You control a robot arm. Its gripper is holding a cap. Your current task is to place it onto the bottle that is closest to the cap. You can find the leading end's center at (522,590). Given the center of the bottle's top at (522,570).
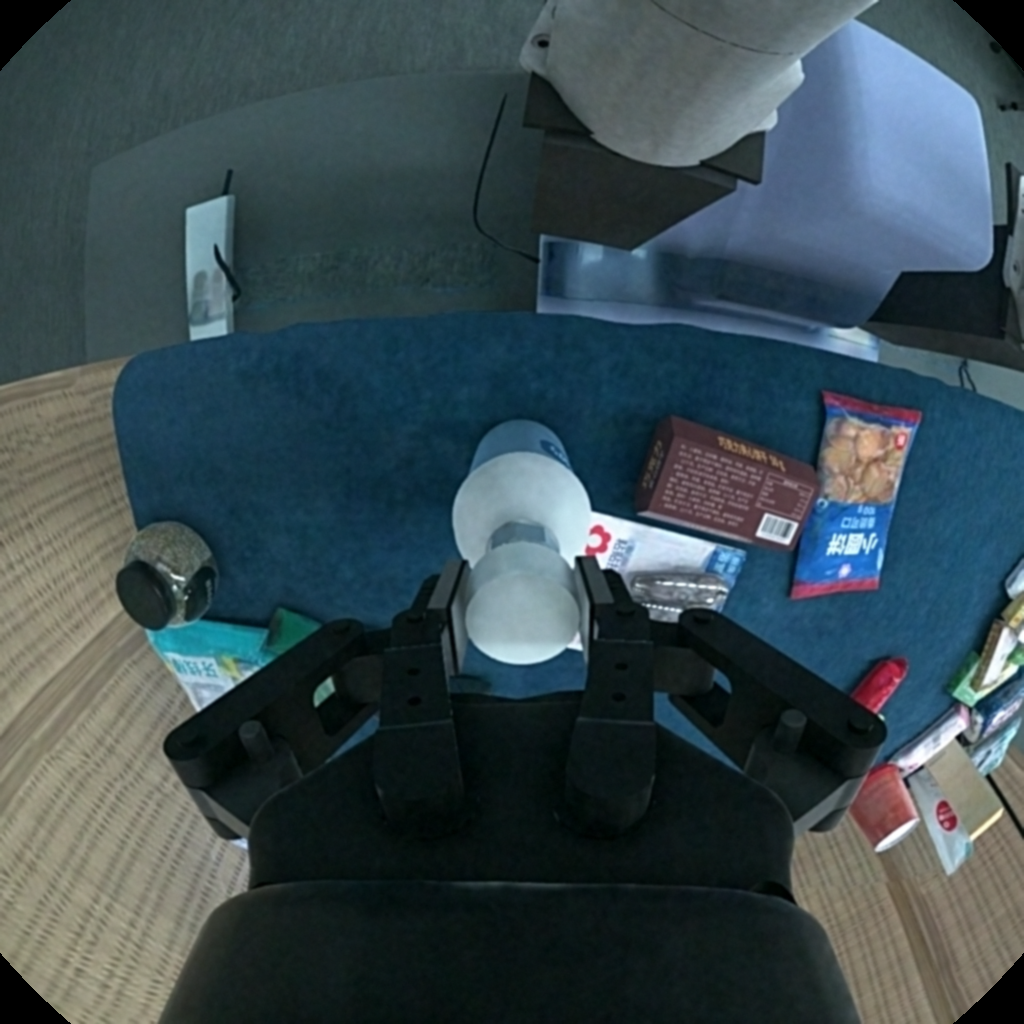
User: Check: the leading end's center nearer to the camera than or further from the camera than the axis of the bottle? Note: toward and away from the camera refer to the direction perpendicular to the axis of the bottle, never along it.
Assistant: Nearer

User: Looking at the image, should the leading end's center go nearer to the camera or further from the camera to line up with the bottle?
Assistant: Further

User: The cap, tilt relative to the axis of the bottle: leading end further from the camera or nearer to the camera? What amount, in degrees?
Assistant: Nearer, 2 degrees

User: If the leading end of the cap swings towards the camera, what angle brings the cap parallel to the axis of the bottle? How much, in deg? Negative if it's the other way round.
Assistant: -2
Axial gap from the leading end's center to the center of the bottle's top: 30 mm
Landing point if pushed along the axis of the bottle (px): (521,548)
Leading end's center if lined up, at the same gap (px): (523,615)
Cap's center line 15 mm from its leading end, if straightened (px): (522,616)
